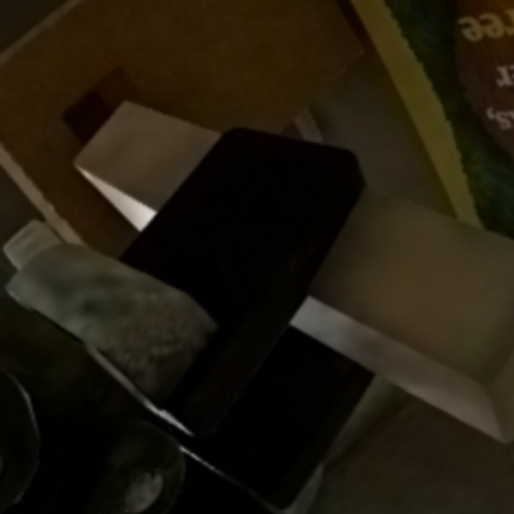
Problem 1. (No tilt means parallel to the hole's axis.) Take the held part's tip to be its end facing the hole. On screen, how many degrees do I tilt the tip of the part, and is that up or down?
7.8°, down

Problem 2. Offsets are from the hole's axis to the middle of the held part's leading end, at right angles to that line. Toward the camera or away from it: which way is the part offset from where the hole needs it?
Toward

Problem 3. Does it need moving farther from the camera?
Yes.

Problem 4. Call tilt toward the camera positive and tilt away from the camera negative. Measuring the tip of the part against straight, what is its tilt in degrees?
+16.5°

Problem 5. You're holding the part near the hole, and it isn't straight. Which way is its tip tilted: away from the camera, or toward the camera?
toward

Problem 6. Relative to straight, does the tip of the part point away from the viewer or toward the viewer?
toward

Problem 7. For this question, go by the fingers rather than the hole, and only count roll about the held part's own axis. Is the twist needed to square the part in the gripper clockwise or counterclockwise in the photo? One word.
clockwise

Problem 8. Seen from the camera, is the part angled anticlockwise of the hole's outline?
Yes

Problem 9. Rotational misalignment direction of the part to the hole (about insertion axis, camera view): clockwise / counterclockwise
counterclockwise

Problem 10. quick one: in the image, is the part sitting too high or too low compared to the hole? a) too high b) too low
b

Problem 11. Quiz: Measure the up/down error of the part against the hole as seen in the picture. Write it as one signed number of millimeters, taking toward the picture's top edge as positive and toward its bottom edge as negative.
-5.7 mm
